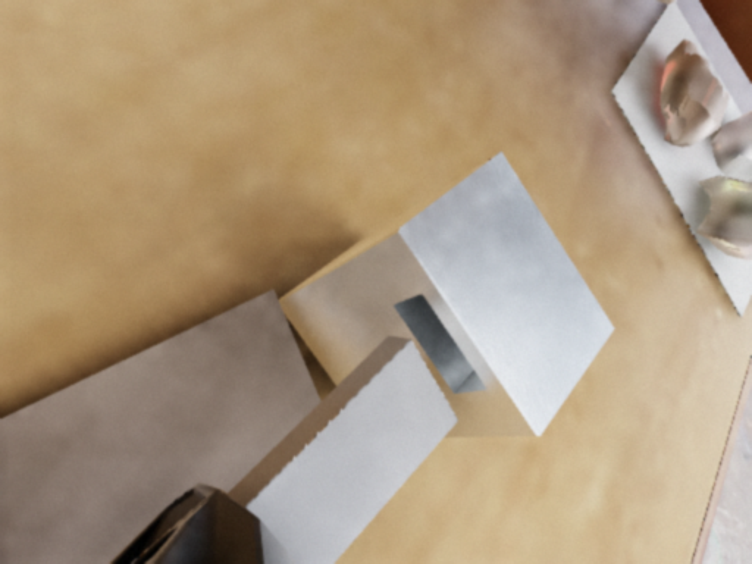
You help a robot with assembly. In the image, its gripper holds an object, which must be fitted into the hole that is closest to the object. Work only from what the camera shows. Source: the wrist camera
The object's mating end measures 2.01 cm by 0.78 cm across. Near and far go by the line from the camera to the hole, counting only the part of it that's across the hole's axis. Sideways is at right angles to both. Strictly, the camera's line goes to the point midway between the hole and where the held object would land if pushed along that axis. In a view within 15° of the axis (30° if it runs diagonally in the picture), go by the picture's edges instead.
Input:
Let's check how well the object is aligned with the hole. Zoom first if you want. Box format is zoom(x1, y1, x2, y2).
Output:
zoom(180, 134, 610, 564)
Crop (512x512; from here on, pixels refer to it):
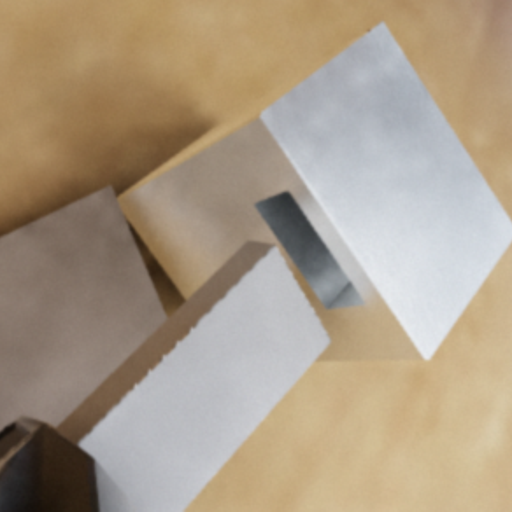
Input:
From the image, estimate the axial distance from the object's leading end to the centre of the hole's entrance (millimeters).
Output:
5
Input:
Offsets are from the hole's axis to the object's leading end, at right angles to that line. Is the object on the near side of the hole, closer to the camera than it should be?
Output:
No
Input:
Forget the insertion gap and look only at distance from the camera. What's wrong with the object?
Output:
Too far from the camera.
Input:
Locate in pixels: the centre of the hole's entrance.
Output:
(308, 252)
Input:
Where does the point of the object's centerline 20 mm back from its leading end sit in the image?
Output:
(205, 378)
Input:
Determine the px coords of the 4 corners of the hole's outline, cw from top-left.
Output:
(253, 203), (288, 190), (366, 304), (326, 309)
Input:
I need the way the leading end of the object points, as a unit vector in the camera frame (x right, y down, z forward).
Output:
[0.68, -0.59, 0.43]
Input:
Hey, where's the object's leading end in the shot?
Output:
(291, 289)
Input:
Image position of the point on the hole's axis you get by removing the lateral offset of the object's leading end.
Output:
(291, 270)
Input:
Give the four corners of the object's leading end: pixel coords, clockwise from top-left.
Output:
(247, 240), (275, 244), (334, 338), (304, 329)
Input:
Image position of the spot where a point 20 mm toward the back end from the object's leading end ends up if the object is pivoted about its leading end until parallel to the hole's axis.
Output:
(209, 374)
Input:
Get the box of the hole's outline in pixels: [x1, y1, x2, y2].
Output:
[253, 190, 366, 309]
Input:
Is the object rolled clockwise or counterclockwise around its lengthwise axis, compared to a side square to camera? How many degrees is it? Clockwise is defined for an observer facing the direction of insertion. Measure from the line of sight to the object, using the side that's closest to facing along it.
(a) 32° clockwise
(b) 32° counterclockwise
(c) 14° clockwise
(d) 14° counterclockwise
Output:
a
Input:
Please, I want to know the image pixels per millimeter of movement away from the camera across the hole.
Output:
3.5
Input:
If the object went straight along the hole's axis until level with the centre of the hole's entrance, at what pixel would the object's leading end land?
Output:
(308, 271)
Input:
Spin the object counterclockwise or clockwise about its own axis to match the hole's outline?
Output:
counterclockwise
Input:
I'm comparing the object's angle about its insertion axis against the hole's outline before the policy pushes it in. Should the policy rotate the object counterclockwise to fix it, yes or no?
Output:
Yes.
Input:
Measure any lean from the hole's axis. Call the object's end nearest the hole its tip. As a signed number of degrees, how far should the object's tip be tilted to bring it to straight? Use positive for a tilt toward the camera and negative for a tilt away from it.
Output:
-9°
